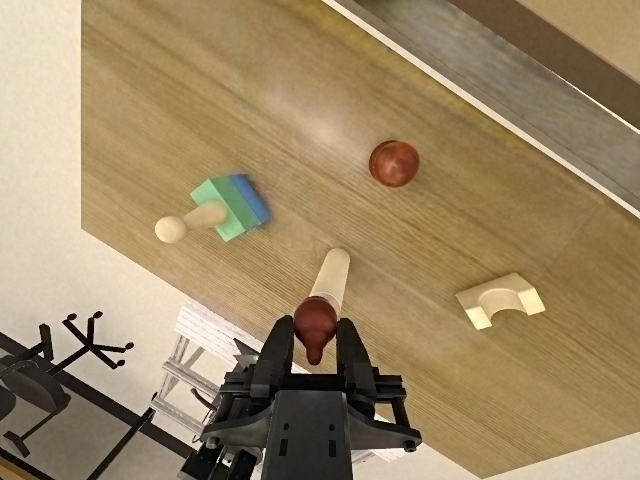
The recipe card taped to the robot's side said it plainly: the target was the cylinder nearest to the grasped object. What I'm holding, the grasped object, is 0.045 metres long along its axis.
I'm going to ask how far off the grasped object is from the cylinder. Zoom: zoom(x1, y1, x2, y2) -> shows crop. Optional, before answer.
zoom(220, 240, 360, 380)
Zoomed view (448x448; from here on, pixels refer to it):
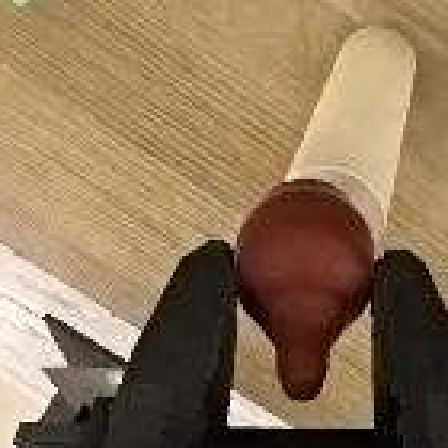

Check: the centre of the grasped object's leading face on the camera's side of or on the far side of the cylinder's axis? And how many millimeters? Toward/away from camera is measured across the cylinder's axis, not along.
6.7 mm to the camera's side

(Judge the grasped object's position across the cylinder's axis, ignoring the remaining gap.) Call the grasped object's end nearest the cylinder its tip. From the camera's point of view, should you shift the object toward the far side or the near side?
The far side

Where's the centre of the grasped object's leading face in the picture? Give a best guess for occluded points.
(306, 220)

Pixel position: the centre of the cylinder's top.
(330, 214)

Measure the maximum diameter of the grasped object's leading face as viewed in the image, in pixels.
106

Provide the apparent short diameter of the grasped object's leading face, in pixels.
83

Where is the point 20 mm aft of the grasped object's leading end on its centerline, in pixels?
(304, 284)

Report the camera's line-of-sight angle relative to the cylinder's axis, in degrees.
42

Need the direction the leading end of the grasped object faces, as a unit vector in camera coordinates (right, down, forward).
[0.00, -0.39, 0.92]

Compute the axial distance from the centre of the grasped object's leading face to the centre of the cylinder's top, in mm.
12.4

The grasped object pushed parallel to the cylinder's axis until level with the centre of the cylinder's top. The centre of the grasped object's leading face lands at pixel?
(317, 188)
